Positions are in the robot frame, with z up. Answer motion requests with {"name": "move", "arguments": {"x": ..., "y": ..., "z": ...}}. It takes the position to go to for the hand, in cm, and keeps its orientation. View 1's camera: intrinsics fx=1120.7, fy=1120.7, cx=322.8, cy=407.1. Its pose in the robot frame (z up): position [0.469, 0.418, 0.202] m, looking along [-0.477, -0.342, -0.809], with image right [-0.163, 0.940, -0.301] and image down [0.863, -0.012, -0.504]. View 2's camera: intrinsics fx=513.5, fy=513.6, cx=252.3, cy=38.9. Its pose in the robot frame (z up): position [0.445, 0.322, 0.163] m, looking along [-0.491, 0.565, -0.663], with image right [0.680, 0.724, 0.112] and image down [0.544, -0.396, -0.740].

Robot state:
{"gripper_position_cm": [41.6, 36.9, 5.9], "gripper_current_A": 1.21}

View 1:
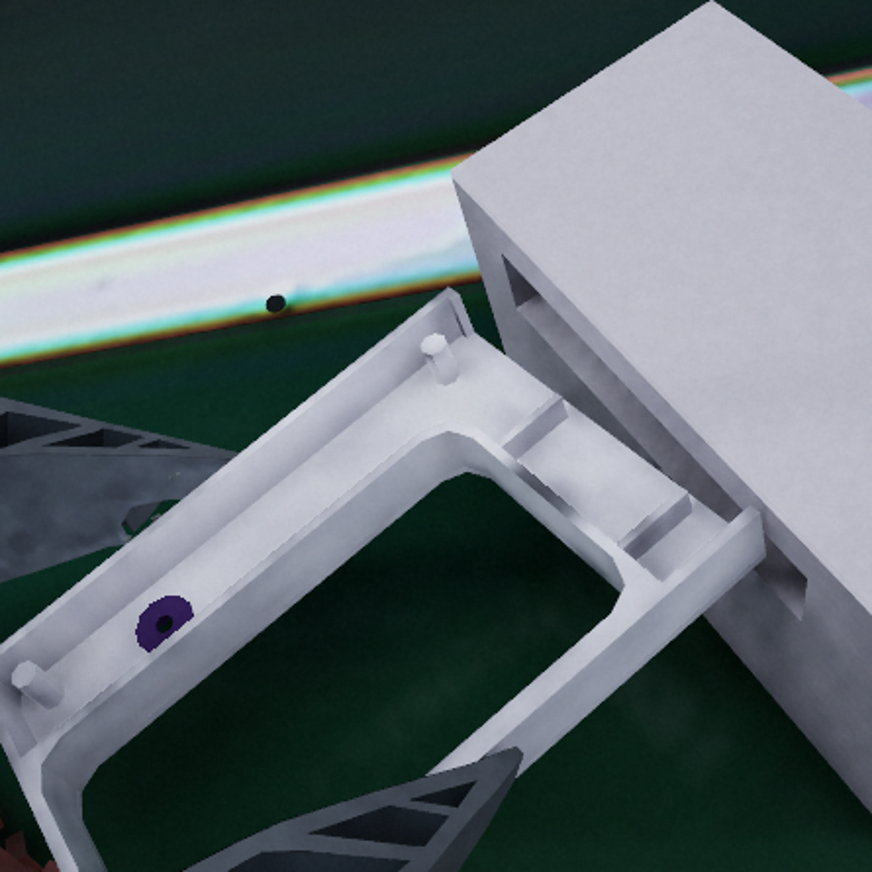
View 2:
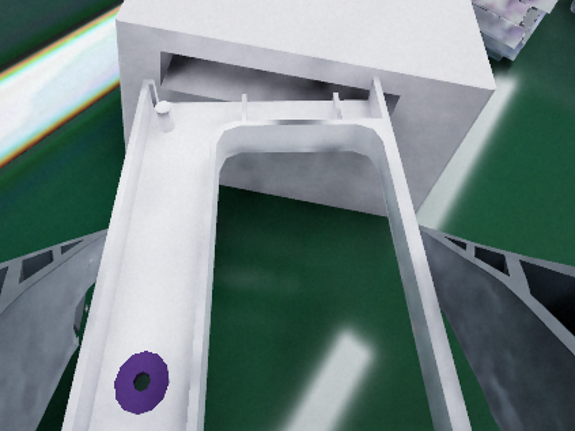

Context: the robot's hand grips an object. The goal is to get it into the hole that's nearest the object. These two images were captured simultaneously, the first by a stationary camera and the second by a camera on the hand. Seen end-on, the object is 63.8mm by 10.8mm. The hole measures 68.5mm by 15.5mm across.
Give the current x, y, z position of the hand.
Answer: [41.6, 36.9, 5.9]
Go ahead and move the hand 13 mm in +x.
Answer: {"name": "move", "arguments": {"x": 42.9, "y": 36.9, "z": 5.9}}
